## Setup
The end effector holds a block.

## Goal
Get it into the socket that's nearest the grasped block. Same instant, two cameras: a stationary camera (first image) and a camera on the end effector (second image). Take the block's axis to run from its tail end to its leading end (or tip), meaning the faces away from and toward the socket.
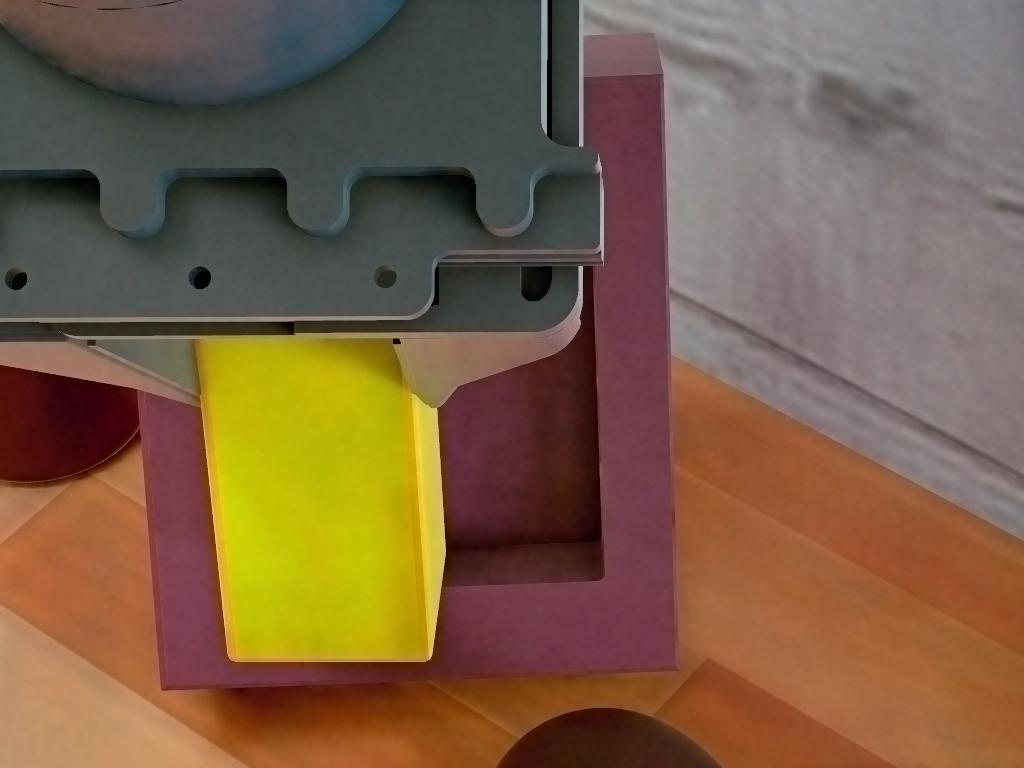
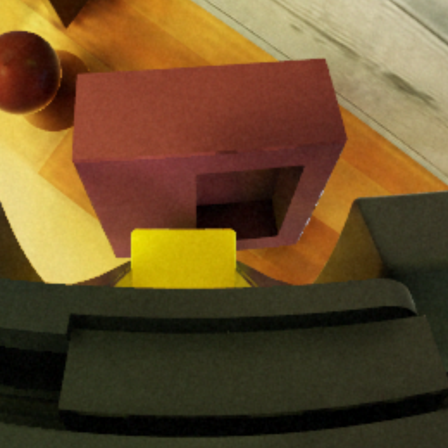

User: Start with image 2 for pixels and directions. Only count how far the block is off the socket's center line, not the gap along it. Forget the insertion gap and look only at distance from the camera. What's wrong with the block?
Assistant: Too close to the camera.
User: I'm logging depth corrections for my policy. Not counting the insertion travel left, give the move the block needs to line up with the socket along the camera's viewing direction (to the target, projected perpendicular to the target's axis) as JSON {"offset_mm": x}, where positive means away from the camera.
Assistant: {"offset_mm": 6}
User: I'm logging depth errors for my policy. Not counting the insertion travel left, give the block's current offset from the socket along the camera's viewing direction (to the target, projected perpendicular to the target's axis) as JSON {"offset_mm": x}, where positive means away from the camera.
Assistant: {"offset_mm": -6}
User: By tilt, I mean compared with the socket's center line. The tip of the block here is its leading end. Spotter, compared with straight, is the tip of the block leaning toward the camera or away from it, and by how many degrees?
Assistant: Toward the camera, 13°
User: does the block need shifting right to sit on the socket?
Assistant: yes
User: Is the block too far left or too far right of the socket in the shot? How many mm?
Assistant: Left, 21 mm
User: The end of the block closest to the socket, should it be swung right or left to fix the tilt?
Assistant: It should be swung left.
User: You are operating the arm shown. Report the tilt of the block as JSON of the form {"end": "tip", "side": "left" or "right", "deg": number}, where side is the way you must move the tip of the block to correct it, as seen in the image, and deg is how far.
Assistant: {"end": "tip", "side": "left", "deg": 5}
